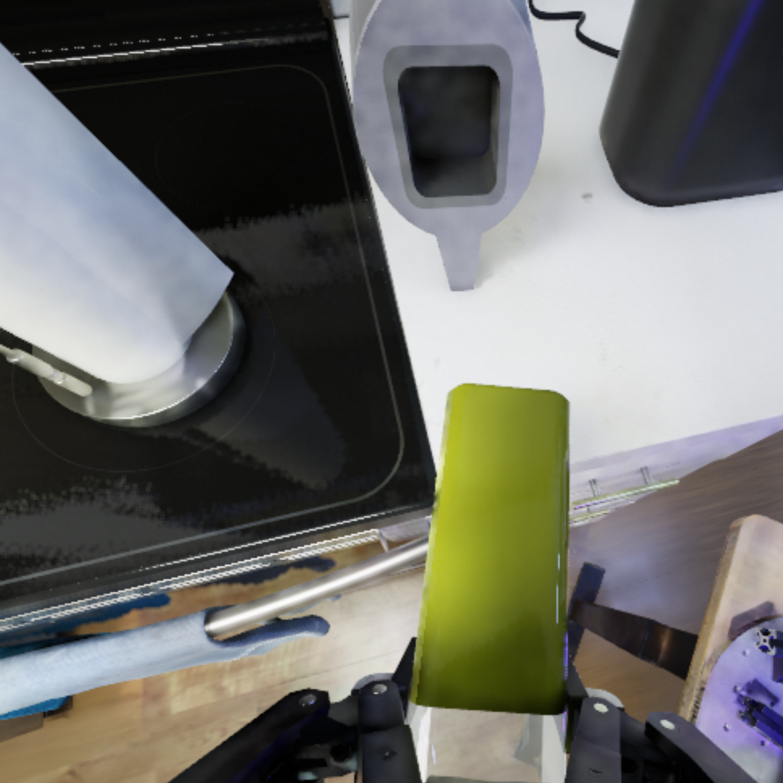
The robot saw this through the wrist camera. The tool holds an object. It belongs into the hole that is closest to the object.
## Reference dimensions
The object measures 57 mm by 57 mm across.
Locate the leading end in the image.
(505, 418)
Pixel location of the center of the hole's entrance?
(452, 140)
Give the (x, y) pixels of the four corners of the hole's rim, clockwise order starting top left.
(393, 67), (501, 64), (496, 194), (416, 198)
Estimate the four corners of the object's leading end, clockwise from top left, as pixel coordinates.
(449, 379), (571, 390), (546, 446), (458, 439)
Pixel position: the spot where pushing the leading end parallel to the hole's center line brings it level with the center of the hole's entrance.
(465, 131)
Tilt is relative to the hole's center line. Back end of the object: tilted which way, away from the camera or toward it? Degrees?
Toward the camera, 4°
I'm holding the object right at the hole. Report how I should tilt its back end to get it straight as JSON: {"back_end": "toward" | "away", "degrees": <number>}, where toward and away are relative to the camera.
{"back_end": "away", "degrees": 4}
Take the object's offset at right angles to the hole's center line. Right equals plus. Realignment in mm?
-9 mm
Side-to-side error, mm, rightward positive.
9 mm
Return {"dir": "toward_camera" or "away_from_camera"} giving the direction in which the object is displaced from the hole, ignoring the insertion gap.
{"dir": "toward_camera"}
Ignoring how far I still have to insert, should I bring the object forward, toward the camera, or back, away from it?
I should bring it back.
